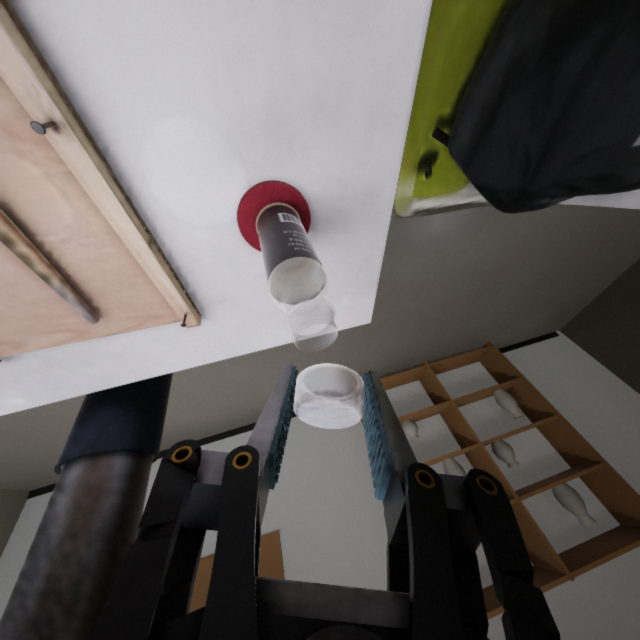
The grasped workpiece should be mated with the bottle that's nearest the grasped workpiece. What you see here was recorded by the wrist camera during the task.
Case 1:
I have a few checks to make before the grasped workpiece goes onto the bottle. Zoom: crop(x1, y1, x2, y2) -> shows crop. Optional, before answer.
crop(250, 300, 400, 450)
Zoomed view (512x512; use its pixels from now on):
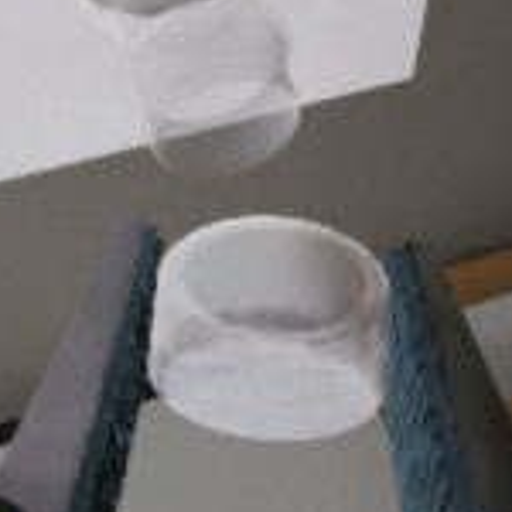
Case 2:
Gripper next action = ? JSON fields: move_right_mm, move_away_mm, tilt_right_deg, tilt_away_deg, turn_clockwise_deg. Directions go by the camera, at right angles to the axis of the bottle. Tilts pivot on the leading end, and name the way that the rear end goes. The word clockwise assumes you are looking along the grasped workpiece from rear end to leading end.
{"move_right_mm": 1.1, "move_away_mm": -1.4, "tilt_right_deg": 19, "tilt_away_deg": 11, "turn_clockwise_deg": 0}
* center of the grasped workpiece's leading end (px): [272, 284]
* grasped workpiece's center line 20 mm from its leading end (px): [266, 390]
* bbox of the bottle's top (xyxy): [148, 67, 298, 168]
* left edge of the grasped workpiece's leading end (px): [163, 290]
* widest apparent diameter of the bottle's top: 157 px
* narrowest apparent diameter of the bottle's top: 93 px
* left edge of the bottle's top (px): [149, 146]
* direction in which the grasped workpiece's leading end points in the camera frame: [0.09, -0.66, 0.75]
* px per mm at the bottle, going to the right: 4.7
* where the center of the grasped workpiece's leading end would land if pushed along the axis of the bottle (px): [220, 126]
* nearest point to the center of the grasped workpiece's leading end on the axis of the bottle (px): [277, 279]
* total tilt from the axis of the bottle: 22 deg
